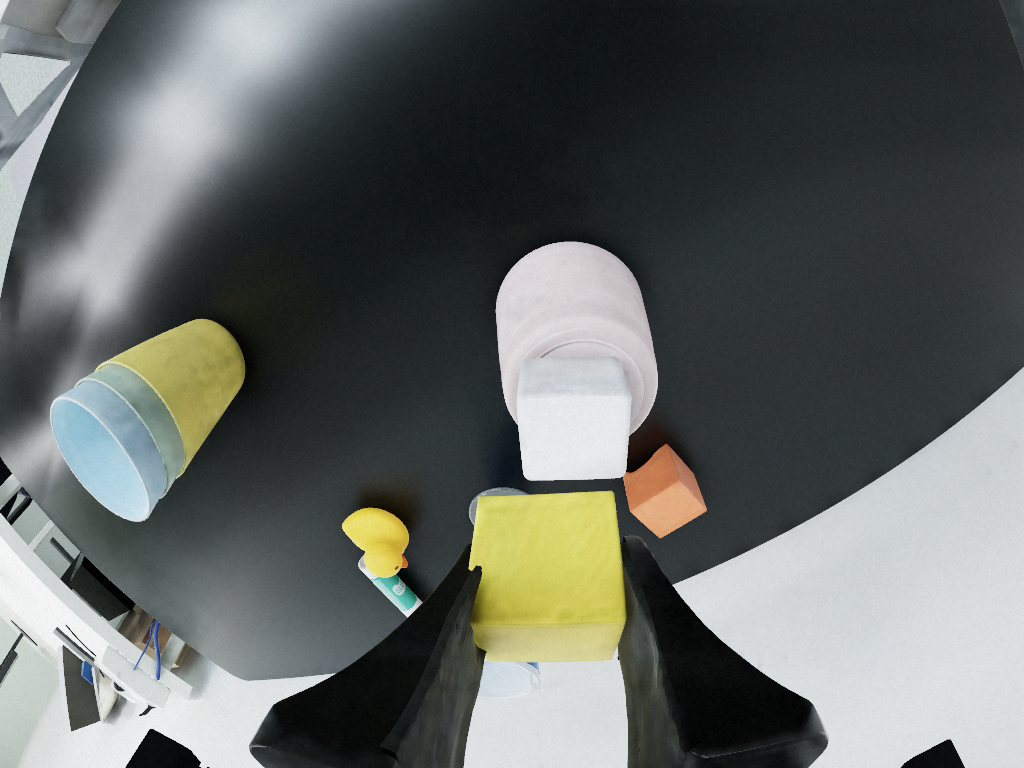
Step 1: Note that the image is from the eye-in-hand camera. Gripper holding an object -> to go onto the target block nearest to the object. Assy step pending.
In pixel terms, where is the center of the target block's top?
x=574, y=442

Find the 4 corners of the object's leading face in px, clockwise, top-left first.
x=476, y=493, x=614, y=488, x=607, y=555, x=495, y=557

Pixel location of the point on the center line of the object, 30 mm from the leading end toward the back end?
x=546, y=630

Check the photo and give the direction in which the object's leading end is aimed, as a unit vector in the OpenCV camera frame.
[0.06, -0.65, 0.76]

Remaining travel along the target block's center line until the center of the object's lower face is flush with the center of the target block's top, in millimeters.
24 mm

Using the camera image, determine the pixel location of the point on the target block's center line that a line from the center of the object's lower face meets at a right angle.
x=579, y=497

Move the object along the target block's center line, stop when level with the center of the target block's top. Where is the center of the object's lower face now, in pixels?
x=548, y=473

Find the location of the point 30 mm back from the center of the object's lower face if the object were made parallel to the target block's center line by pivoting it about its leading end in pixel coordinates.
x=547, y=620

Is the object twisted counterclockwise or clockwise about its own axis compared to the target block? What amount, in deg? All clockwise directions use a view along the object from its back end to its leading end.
counterclockwise, 1.4 degrees

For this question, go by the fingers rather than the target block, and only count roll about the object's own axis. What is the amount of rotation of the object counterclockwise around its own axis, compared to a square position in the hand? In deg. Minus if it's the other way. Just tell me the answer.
1.2

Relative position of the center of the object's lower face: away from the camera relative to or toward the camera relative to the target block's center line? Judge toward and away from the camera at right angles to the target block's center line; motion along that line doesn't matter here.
away

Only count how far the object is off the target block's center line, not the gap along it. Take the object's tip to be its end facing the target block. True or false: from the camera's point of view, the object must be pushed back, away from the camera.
False

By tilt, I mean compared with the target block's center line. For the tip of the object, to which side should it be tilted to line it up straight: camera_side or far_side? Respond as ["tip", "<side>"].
["tip", "far_side"]

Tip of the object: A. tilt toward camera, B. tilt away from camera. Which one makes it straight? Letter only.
B

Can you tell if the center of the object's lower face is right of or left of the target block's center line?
left

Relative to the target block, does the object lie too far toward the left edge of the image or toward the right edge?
It lies too far toward the left edge.
